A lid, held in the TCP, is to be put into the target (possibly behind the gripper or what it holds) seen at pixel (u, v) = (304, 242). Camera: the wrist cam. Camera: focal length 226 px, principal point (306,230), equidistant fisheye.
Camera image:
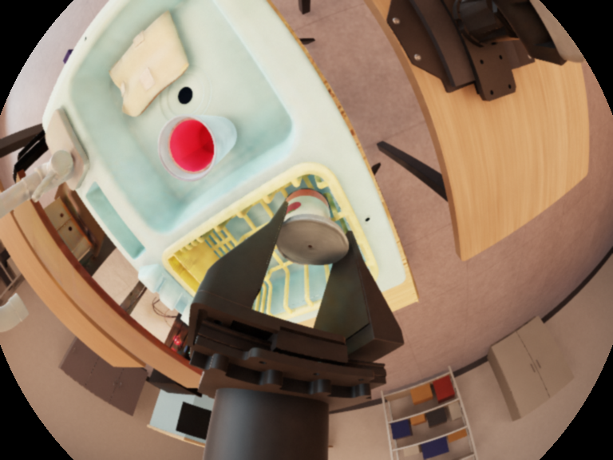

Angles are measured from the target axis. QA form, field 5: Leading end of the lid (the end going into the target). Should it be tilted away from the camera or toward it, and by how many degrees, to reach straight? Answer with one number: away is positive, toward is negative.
20°
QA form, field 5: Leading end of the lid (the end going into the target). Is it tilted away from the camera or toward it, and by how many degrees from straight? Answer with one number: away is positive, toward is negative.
-20°
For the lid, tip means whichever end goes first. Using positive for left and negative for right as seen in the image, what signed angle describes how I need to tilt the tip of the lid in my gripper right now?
10°
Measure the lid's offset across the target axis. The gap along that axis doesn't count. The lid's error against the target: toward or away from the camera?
Toward
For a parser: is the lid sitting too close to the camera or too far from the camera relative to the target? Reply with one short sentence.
It is too close to the camera.
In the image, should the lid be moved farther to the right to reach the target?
No
